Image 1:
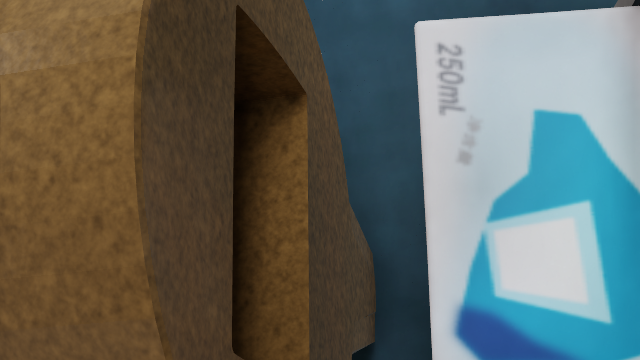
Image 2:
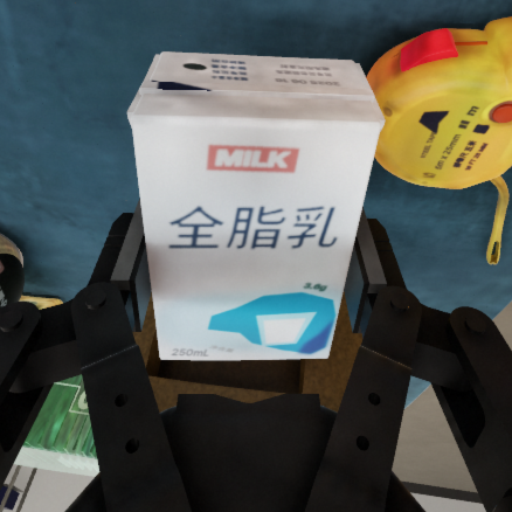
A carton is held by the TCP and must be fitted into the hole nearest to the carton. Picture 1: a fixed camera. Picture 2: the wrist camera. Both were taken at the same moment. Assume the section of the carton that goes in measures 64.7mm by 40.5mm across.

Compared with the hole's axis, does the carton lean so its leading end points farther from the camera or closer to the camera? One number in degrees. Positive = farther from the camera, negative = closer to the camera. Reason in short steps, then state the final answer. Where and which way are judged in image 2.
Leading end at [246, 312]
50 mm back along its center line: [251, 225]
If it were straight, that would be at [248, 247]
The difference has a component of 23.8 px farther from the camera
At about 2.56 px/mm, that's 23.8 / 2.56 = 9.3 mm
Its rear end leans asin(9.3 / 50) = 11° that way, so its leading end points closer to the camera
Answer: -11
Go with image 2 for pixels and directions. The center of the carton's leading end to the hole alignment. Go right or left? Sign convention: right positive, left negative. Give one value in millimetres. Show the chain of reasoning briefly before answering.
Leading end at [246, 312], hole at [231, 331]
Gap along the axis ≈ 31.5 mm
Pushed straight in, it lands at [245, 342]
Its miss has a component of 13.8 px right
Scale that way ≈ 2.17 px/mm
Offset = 13.8 / 2.17 = 6.4 mm
Answer: -6.4
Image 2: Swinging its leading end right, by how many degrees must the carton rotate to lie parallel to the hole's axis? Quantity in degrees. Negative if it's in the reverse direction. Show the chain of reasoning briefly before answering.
Leading end at [246, 312]
50 mm back along its center line: [251, 225]
If it were straight, that would be at [248, 247]
The difference has a component of 3.3 px right
At about 2.91 px/mm, that's 3.3 / 2.91 = 1.1 mm
Its rear end leans asin(1.1 / 50) = 1° that way, so its leading end points left
Answer: 1
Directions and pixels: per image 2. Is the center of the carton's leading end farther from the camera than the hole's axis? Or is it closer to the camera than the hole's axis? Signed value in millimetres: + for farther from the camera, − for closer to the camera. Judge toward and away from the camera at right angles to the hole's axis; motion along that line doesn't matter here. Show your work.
Image 2: leading end at [246, 312], hole at [231, 331]
Image 1: leading end at [424, 214], hole at [274, 203]
Let g be the gap along the axis, d the offset away from image 2's camera, and s the offset to the right in image 2
s ≈ 6.3 mm
In image 2 it looks 6.4 mm out along the axis: 0.37 g + 0.93 d - 0.03 s = 6.4
In image 1 it looks 27.9 mm out along the axis: 0.95 g + 0.31 d - 0.06 s = 27.9
Solving: g = 31.6 mm, d = -5.5 mm
Answer: -5.5
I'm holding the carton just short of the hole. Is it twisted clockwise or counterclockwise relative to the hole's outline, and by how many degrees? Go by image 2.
Counterclockwise, 7 degrees.
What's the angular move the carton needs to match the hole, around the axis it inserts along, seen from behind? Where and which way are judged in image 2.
7 degrees clockwise
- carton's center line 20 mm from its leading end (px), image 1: [531, 209]
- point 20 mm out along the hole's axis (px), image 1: [369, 192]
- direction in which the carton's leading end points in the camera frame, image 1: [-0.99, 0.06, 0.09]
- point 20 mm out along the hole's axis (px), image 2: [231, 312]
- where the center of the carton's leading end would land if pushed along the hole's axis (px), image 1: [267, 231]
